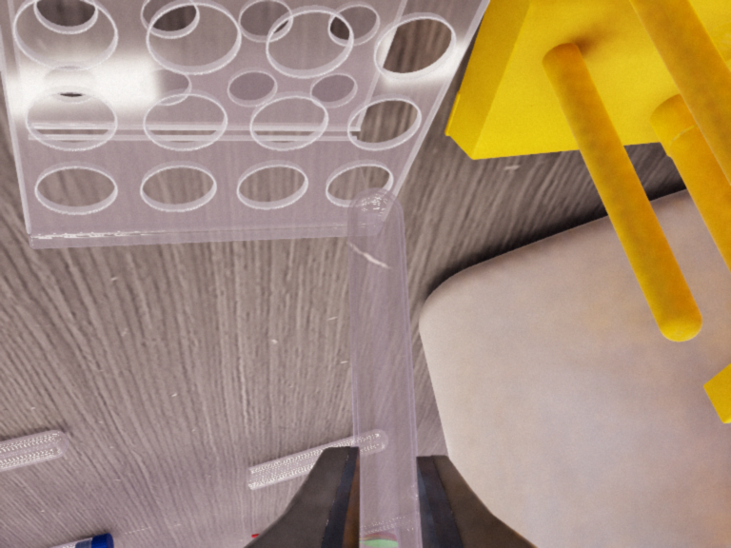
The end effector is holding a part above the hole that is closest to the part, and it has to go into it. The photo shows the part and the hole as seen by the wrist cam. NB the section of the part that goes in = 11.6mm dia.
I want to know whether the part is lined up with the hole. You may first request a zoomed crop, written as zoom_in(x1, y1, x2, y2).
zoom_in(240, 60, 530, 350)
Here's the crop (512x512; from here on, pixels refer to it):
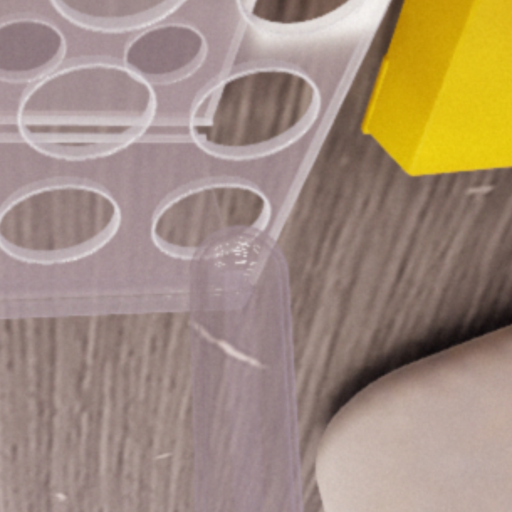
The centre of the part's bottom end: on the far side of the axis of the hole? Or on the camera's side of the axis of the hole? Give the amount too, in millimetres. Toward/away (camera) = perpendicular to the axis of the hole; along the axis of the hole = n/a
camera's side, 1.6 mm
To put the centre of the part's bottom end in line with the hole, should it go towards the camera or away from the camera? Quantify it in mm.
away, 1.6 mm
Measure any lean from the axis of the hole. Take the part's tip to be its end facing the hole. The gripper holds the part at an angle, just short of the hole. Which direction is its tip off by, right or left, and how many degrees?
Right, 12 degrees
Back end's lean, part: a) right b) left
b
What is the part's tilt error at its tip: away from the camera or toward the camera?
The tip is off by 10° toward the camera.
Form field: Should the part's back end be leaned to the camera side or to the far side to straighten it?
The back end should be leaned 10° to the camera side.
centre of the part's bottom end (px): (237, 229)
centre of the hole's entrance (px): (211, 224)
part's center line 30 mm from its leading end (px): (247, 478)
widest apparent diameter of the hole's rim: 115 px
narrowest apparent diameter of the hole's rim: 66 px
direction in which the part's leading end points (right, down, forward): [-0.04, -0.95, 0.31]
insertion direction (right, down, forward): [-0.22, -0.85, 0.48]
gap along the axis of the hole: 2.8 mm
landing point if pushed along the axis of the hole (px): (231, 210)
